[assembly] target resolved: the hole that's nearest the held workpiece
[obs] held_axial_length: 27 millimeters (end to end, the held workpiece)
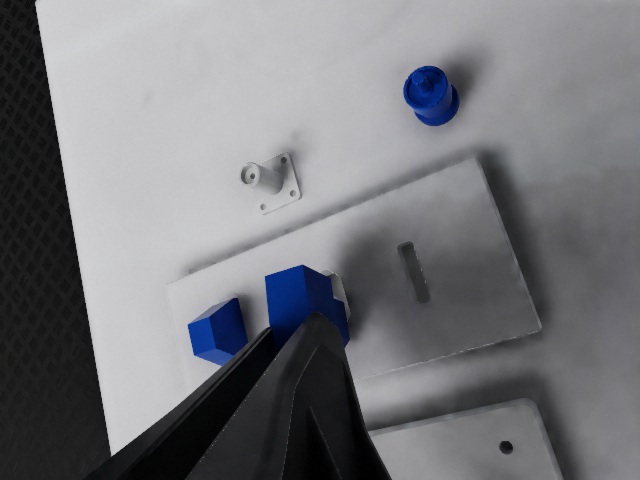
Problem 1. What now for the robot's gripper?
Tilt the held workpiece's rear end 11° down in the image, pivoting on its leading end. Shift the held workpiece 7.2 mm up in the image and 1.6 mm farther from the camera. Then slide it straight in.
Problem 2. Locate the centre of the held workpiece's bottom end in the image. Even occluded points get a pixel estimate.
(334, 324)
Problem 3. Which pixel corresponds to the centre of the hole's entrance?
(330, 300)
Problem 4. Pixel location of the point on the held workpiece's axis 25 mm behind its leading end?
(291, 310)
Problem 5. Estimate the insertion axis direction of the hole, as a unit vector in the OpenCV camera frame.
[0.44, 0.09, 0.89]
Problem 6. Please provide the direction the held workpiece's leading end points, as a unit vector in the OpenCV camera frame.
[0.46, 0.28, 0.84]
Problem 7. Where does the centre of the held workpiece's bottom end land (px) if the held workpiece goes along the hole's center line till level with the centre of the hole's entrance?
(337, 323)
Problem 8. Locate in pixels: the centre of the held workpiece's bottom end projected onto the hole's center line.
(327, 300)
